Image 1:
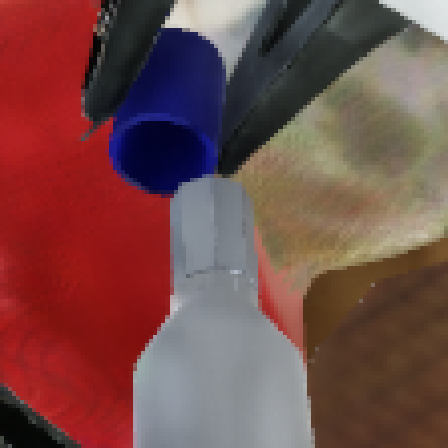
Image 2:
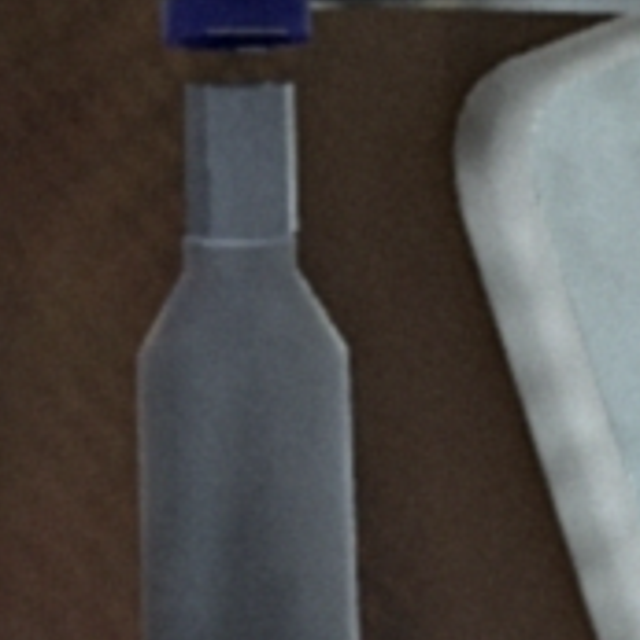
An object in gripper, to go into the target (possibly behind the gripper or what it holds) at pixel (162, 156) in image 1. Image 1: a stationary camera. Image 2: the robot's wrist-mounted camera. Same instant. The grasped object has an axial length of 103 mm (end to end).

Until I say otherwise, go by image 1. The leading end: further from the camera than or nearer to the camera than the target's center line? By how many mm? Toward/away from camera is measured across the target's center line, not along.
further, 5 mm

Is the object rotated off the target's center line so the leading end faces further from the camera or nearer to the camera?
nearer

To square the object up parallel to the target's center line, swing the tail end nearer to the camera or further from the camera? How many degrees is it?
nearer, 4°

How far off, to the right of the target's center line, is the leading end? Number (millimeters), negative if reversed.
9

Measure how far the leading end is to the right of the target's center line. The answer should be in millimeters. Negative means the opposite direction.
9

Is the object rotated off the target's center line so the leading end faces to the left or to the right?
left
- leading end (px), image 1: (210, 202)
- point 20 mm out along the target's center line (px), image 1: (148, 246)
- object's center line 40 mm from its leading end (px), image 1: (224, 413)
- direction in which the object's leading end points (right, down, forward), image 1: [-0.08, -0.88, 0.47]
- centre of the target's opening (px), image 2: (236, 40)
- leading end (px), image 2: (238, 83)
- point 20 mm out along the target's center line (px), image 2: (241, 211)
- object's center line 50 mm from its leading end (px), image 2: (249, 497)
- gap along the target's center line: 4 mm
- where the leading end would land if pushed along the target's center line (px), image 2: (238, 51)
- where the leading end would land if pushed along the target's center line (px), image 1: (212, 184)
